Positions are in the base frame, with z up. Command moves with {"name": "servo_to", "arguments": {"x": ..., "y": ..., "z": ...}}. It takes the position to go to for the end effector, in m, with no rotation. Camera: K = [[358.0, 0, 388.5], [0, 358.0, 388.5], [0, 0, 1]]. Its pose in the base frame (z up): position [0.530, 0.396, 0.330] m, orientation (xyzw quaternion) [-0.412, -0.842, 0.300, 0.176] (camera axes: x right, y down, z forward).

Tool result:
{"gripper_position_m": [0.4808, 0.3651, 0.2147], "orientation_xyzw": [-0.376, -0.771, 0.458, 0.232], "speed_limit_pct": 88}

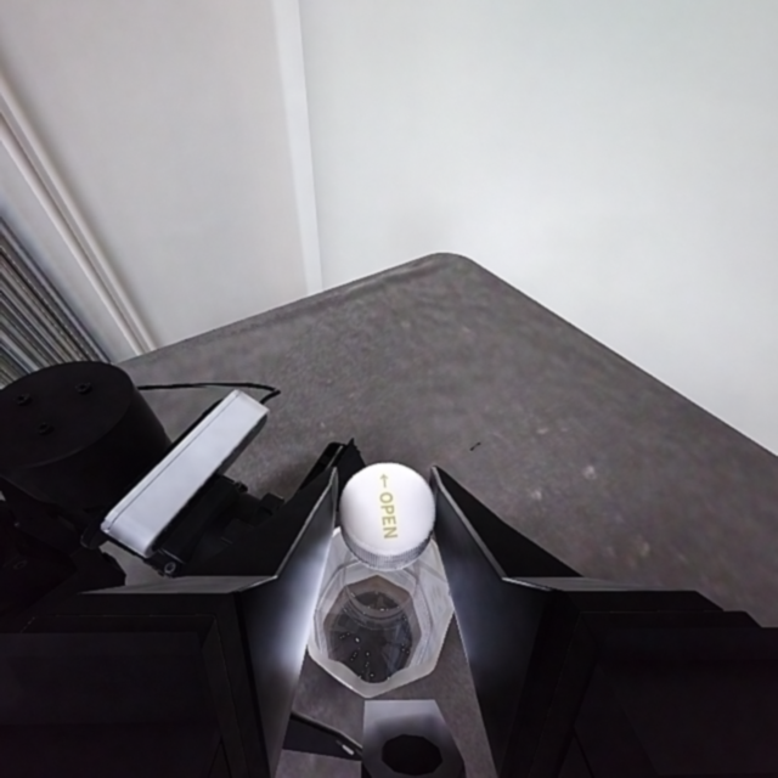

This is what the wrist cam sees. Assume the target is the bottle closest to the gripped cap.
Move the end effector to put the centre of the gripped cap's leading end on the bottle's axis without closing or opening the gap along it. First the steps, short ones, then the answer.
Now at [0.4808, 0.3651, 0.2147]
Move by [0.0106, 0.0065, 0.0000]
x: 0.4808 + 0.0106 = 0.4914
y: 0.3651 + 0.0065 = 0.3716
z: 0.2147 + 0.0000 = 0.2147
Answer: {"name": "servo_to", "arguments": {"x": 0.4914, "y": 0.3716, "z": 0.2147}}
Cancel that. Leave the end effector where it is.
{"name": "servo_to", "arguments": {"x": 0.4808, "y": 0.3651, "z": 0.2147}}
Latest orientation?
[-0.376, -0.771, 0.458, 0.232]
